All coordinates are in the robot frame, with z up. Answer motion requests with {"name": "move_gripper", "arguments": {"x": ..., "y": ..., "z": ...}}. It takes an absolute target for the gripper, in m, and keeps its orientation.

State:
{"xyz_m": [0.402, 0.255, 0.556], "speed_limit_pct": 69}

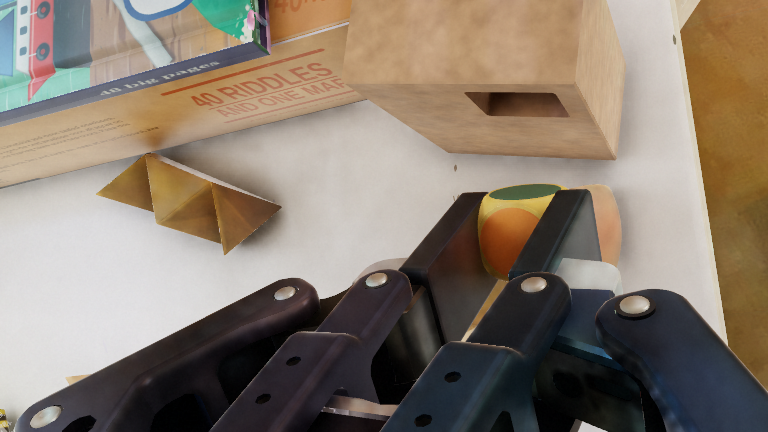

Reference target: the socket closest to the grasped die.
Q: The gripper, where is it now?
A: [0.402, 0.255, 0.556]

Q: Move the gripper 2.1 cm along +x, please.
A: {"name": "move_gripper", "arguments": {"x": 0.423, "y": 0.255, "z": 0.556}}
